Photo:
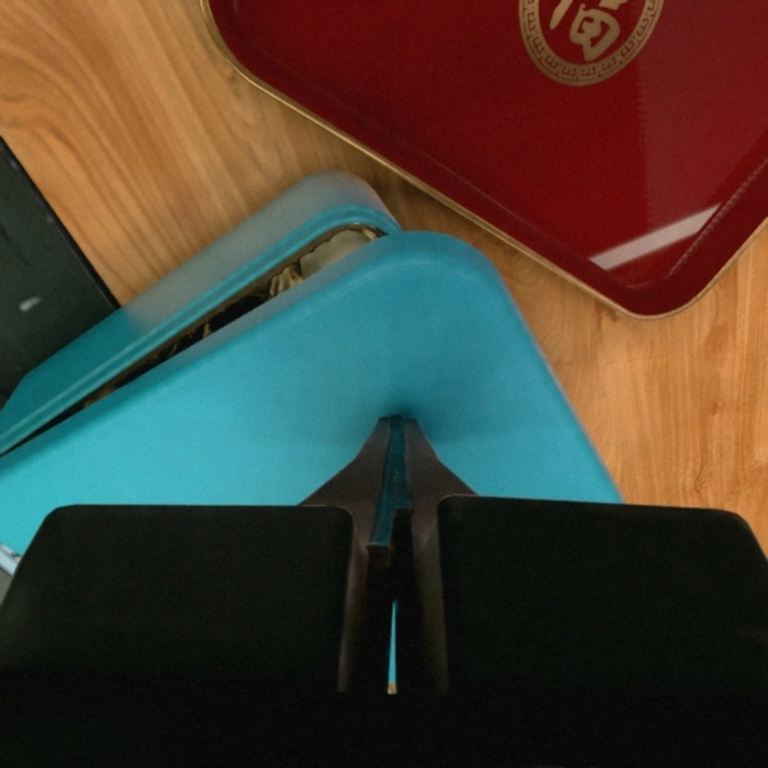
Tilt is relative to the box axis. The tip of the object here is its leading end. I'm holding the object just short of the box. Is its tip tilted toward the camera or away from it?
Toward the camera.
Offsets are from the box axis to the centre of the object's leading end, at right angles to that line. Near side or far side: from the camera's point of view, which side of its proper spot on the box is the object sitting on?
Near side
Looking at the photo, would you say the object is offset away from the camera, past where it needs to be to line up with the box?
No
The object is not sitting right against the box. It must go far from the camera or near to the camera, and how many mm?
Far from the camera, by 7.4 mm.
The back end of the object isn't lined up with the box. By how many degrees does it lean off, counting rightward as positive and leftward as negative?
-11.0°
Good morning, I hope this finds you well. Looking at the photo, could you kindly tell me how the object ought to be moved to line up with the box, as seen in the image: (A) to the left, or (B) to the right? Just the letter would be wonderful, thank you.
A
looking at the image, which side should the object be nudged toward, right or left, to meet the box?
left
